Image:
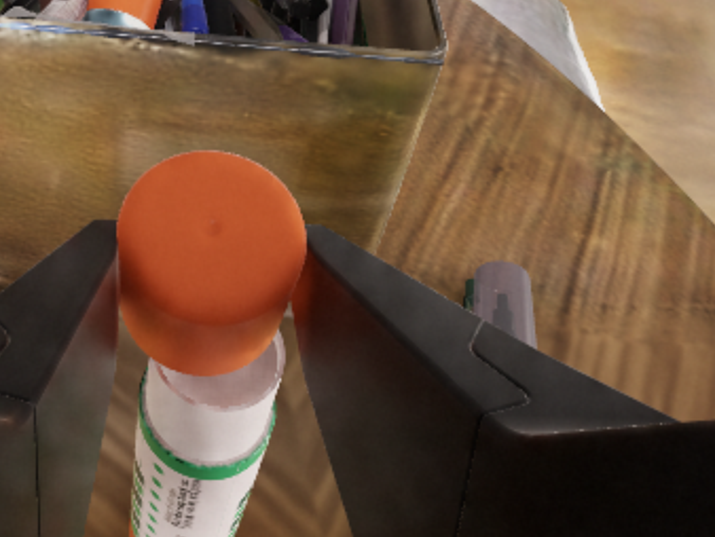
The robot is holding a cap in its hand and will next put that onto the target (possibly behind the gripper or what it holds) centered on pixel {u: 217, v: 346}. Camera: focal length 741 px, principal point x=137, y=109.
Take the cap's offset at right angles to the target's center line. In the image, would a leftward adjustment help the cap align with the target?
No
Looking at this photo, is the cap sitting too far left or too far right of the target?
It's sitting too far left.
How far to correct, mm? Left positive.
-4.3 mm
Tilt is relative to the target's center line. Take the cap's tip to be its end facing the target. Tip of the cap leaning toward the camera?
No
